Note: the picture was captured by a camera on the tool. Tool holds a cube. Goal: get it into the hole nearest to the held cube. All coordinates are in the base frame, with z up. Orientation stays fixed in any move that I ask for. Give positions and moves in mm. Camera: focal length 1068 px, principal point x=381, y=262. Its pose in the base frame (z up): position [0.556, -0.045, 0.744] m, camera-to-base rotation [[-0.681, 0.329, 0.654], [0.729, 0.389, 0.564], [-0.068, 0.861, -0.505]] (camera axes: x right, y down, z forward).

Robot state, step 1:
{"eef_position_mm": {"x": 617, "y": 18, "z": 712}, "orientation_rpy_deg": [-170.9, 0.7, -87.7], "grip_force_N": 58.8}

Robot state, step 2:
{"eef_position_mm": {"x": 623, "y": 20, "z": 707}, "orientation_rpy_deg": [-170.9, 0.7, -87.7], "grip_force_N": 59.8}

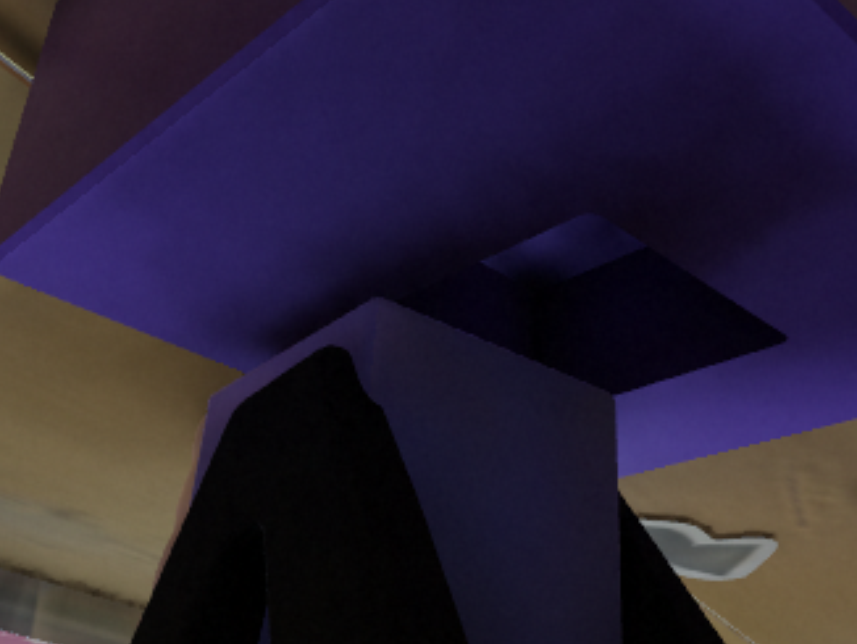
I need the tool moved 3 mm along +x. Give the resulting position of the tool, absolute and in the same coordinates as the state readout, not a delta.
{"x": 626, "y": 20, "z": 707}
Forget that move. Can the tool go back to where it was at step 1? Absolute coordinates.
{"x": 617, "y": 18, "z": 712}
